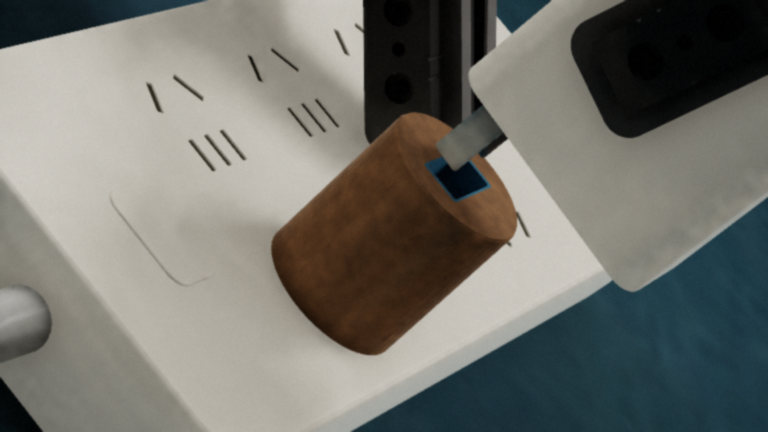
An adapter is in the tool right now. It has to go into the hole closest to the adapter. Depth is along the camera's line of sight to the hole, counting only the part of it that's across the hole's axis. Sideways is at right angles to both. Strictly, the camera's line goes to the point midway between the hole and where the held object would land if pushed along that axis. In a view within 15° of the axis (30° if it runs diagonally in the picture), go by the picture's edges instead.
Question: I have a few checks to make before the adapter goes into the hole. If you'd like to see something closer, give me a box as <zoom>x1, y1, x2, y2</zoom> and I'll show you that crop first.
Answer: <zoom>340, 0, 610, 270</zoom>
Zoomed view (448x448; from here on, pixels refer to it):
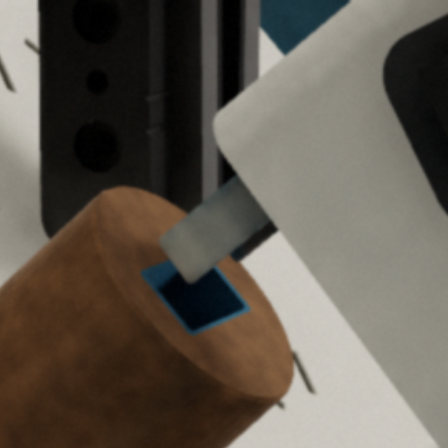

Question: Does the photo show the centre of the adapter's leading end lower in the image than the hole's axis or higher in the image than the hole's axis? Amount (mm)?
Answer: higher, 3.1 mm

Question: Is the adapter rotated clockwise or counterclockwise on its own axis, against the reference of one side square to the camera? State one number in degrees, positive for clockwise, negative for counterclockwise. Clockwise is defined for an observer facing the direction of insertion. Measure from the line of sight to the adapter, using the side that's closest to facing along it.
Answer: 7

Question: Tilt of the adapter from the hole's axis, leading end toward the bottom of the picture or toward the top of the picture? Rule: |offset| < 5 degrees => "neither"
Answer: neither

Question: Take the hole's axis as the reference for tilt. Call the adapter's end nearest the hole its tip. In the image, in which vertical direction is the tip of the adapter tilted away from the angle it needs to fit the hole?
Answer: Up

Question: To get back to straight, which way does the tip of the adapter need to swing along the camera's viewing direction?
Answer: Toward the camera

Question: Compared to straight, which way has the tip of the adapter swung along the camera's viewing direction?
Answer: Away from the camera

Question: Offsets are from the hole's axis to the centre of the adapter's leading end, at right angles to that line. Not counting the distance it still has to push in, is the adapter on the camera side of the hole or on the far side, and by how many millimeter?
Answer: On the camera side, 2.7 mm.

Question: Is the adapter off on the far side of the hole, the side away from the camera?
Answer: No

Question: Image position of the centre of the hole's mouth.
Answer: [196, 291]

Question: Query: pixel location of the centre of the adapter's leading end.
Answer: [197, 251]

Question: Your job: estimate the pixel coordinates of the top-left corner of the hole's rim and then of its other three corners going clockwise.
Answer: [144, 273], [200, 251], [246, 308], [191, 331]

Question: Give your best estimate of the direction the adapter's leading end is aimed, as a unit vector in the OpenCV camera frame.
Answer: [-0.68, 0.56, 0.47]

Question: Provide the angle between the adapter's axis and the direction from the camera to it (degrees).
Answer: 64 degrees

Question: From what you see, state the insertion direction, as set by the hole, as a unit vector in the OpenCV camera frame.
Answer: [-0.67, 0.61, 0.42]

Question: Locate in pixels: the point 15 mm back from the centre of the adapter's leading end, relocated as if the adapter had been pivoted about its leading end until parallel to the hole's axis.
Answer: [289, 167]

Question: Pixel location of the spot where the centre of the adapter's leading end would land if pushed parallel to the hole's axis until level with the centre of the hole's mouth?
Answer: [170, 277]

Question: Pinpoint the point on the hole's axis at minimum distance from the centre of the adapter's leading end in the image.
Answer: [223, 265]
